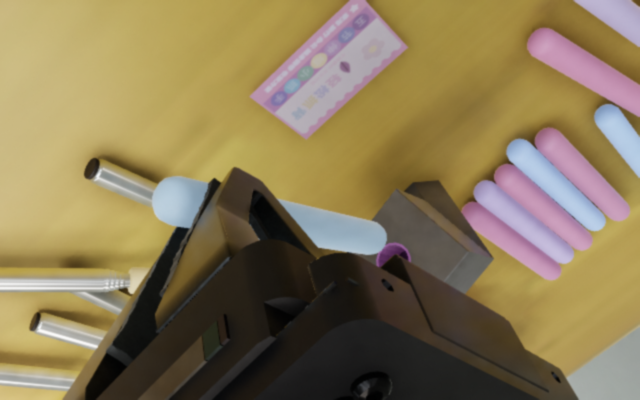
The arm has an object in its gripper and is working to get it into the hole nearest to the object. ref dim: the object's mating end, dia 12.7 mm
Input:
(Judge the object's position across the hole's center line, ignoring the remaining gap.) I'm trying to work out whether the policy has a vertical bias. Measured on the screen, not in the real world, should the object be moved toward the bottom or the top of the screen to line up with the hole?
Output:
Bottom
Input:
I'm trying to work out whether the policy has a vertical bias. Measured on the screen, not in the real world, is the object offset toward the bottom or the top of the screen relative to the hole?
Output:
Top
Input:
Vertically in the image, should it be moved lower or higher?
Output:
Lower
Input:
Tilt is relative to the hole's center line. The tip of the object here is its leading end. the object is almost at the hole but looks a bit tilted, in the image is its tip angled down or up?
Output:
its tip is angled up.
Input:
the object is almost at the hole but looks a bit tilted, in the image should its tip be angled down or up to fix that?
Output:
its tip should be angled down.
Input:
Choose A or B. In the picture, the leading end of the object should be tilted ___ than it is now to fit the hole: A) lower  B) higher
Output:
A
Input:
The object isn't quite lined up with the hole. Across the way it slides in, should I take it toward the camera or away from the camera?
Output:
away
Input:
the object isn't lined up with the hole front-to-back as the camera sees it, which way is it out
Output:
forward, toward the camera
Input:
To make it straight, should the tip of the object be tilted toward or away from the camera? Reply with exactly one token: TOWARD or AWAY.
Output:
AWAY
